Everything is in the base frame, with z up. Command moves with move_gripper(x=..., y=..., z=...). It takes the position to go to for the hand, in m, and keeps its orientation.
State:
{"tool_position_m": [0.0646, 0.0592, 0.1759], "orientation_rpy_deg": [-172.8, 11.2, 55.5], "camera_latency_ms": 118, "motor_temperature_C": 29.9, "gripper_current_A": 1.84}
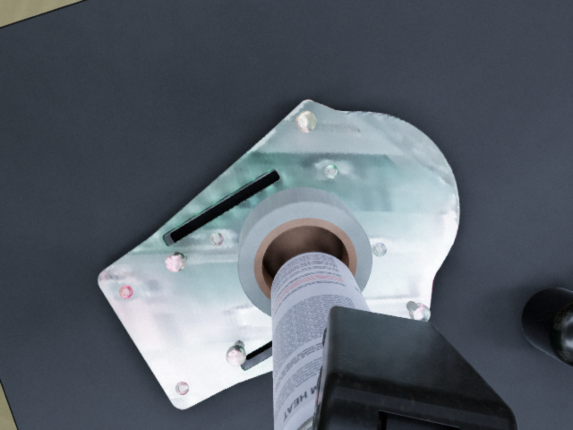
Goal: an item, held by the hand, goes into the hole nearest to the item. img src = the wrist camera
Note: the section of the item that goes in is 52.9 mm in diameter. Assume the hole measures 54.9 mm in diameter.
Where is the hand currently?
[0.0646, 0.0592, 0.1759]
